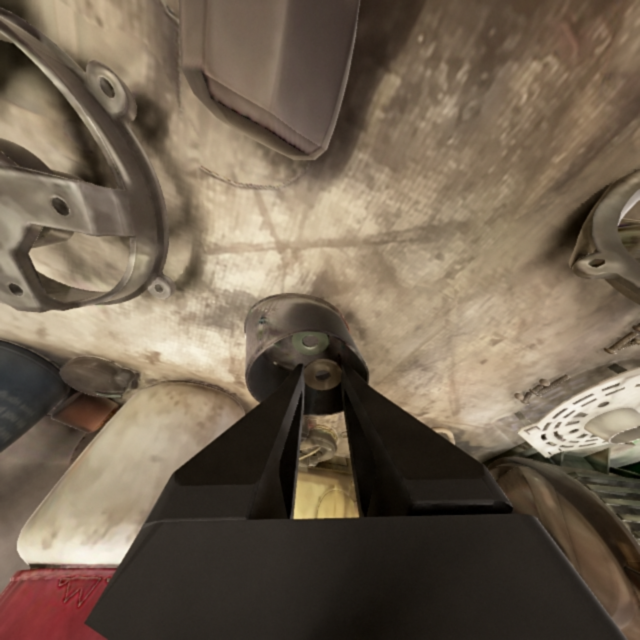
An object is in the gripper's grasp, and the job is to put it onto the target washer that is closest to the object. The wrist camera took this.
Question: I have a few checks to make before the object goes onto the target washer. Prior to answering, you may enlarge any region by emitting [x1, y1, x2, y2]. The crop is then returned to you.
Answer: [270, 310, 370, 410]
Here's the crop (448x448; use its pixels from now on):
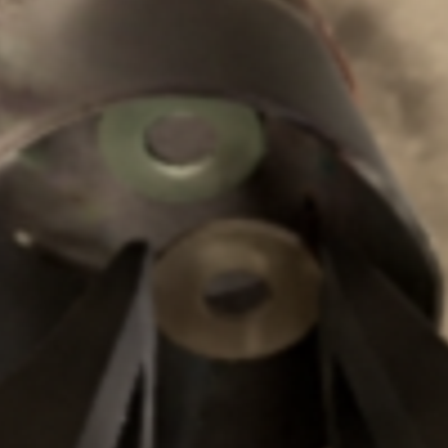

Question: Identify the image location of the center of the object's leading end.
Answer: [235, 286]

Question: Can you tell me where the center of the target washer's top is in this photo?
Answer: [182, 142]

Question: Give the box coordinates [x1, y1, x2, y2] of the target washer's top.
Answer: [98, 75, 266, 202]

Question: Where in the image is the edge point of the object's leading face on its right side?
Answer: [324, 286]

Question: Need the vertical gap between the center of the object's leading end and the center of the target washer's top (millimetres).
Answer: 26.4 mm

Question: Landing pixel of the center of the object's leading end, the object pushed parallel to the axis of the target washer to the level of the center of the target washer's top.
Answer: [231, 151]

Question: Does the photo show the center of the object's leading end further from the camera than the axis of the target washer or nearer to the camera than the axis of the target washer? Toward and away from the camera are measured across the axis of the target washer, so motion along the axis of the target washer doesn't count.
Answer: Further

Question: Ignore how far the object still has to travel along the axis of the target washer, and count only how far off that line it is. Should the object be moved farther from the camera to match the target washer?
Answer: No

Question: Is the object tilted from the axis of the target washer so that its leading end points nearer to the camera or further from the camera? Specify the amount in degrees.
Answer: Further, 6.0 degrees

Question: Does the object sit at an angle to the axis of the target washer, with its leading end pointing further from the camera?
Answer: Yes

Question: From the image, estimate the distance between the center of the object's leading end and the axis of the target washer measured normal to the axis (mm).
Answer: 8.0 mm
